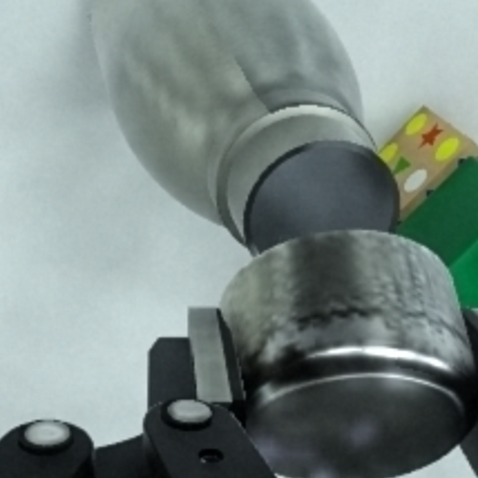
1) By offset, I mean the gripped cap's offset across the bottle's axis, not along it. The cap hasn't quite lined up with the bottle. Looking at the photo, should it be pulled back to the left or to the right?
It should be pulled back to the right.

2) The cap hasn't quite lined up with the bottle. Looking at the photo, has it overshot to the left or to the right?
It has overshot to the left.

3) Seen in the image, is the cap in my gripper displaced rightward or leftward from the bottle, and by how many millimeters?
Leftward, 6.7 mm

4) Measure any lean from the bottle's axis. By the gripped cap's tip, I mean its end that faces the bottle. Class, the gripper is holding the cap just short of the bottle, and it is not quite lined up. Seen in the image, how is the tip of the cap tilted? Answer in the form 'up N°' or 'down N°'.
up 24°

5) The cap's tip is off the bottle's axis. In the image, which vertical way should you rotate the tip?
Down

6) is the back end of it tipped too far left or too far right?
left

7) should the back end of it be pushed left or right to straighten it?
right

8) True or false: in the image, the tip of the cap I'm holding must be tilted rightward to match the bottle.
False

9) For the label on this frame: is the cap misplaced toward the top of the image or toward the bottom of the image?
Bottom

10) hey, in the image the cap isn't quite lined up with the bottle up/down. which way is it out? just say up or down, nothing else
down

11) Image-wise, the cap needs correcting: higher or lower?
Higher
